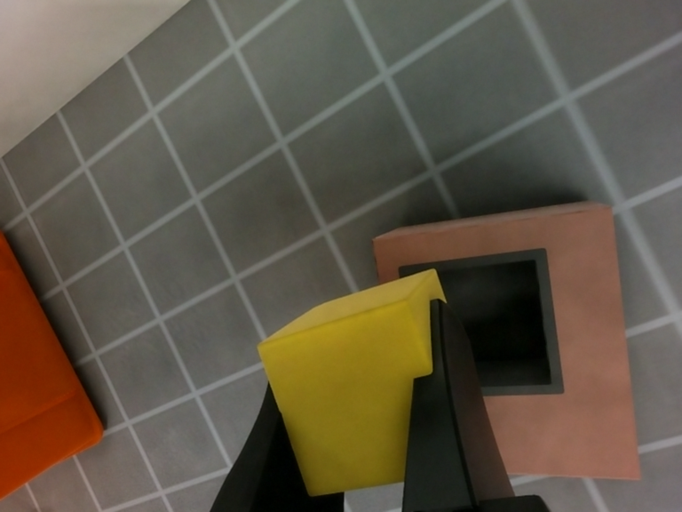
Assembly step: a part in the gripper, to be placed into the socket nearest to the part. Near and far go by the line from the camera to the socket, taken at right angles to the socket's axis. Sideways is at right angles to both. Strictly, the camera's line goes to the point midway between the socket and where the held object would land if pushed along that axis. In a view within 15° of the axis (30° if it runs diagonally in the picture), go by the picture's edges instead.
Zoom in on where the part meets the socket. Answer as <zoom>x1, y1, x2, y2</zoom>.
<zoom>230, 122, 620, 512</zoom>
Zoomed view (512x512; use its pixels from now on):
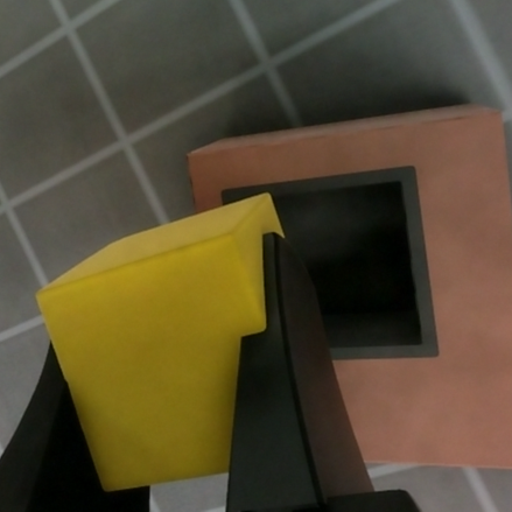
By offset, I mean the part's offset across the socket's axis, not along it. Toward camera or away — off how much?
10 mm away from the camera.
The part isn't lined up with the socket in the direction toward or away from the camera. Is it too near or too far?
Too far
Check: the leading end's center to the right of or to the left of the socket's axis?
Left
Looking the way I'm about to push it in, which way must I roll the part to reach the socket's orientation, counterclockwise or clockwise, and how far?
Clockwise, 11°.
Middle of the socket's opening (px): [324, 270]
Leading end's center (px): [216, 297]
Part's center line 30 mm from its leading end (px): [169, 359]
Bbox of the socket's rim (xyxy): [233, 180, 423, 350]
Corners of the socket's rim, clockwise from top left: [233, 198], [402, 180], [423, 347], [256, 350]
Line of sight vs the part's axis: 24 degrees
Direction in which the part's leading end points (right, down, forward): [0.35, -0.15, 0.93]
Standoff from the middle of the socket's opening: 18 mm
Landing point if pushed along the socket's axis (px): [234, 271]
